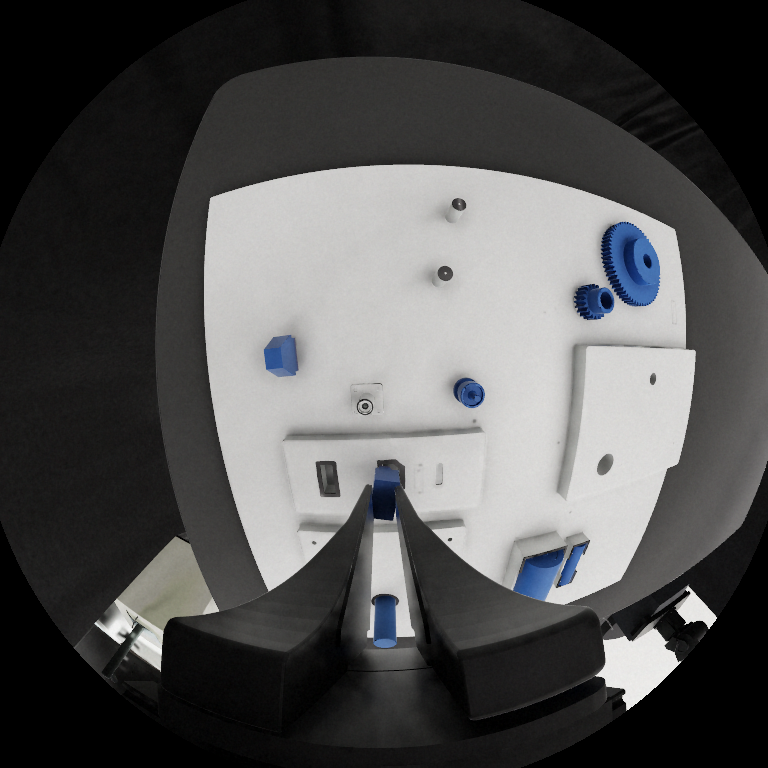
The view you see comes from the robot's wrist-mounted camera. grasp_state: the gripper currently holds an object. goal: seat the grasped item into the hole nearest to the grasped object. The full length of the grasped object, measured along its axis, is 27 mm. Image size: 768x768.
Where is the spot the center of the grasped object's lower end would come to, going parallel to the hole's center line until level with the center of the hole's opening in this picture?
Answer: (383,478)
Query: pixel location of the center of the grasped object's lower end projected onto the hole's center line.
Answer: (391,479)
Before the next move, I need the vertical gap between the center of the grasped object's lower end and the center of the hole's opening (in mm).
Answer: 2 mm
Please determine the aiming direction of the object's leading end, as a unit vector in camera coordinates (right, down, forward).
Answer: [-0.01, -0.05, 1.00]
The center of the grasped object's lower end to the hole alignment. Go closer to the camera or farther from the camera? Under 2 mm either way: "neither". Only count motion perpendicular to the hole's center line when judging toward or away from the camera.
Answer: neither
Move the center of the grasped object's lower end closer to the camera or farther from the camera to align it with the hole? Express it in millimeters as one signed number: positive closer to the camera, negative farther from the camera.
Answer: 0
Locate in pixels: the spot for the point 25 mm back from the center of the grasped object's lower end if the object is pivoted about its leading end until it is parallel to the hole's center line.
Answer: (383,504)
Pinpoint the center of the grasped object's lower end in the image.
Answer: (383,479)
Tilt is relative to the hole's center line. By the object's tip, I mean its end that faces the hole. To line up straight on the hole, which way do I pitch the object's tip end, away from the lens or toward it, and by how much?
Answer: Toward the lens, 7°
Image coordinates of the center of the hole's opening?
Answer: (391,478)
